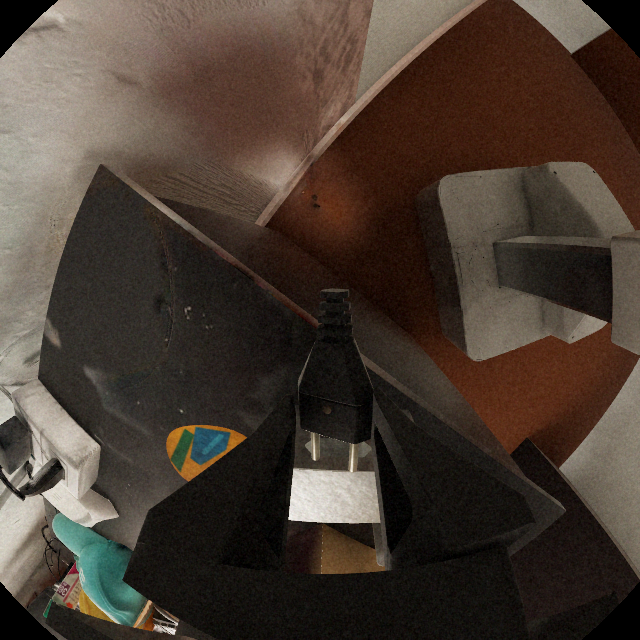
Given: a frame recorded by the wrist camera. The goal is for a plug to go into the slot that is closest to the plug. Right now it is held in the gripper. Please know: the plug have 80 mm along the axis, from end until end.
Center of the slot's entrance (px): (338, 447)
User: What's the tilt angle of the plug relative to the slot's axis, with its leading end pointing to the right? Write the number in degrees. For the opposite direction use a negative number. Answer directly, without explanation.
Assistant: +4
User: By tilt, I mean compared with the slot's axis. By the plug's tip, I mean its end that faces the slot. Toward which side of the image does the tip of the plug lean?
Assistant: Right
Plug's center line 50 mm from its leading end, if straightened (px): (343, 369)
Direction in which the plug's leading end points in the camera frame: [0.01, 0.97, 0.22]
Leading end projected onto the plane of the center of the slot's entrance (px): (333, 470)
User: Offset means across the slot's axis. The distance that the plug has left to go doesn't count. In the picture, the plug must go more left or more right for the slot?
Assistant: More right
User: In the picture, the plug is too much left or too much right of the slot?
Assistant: Too much left
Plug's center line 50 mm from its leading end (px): (335, 368)
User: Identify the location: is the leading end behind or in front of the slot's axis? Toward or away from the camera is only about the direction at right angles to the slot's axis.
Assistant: In front
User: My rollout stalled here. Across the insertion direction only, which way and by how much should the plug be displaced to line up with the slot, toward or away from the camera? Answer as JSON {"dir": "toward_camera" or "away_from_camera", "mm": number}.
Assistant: {"dir": "away_from_camera", "mm": 18.2}
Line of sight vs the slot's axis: 50 degrees
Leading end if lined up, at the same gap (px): (338, 442)
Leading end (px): (333, 465)
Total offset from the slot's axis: 18.2 mm
